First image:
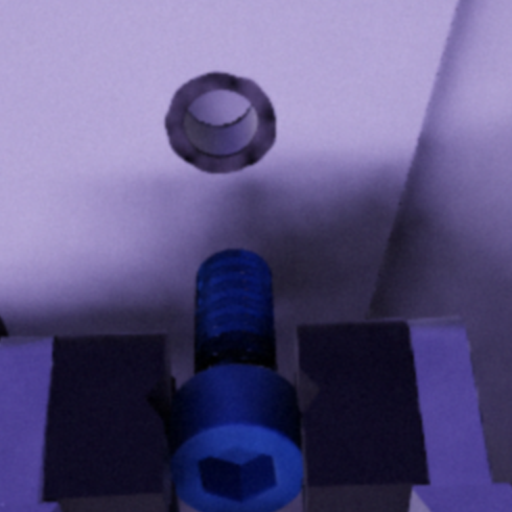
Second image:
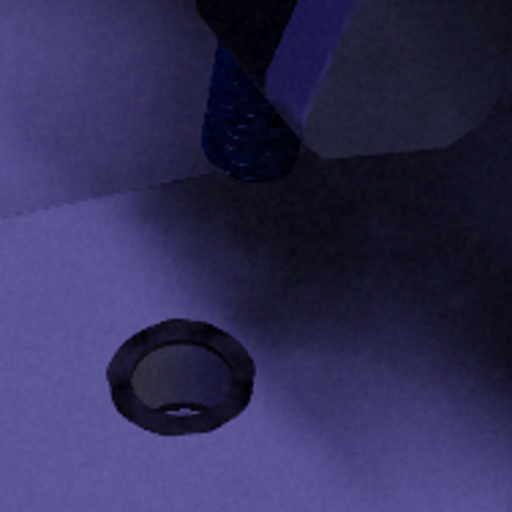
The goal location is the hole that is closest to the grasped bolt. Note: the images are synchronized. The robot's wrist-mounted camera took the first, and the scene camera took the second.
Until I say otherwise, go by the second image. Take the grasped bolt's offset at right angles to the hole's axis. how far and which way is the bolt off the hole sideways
5.8 mm right
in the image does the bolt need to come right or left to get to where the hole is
left
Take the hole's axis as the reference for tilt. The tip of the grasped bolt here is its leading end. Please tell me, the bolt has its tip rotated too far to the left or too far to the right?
Too far to the left.
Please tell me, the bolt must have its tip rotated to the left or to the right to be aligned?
To the right.
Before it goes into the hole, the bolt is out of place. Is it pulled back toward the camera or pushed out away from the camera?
Pushed out
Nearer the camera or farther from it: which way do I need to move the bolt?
Nearer the camera.
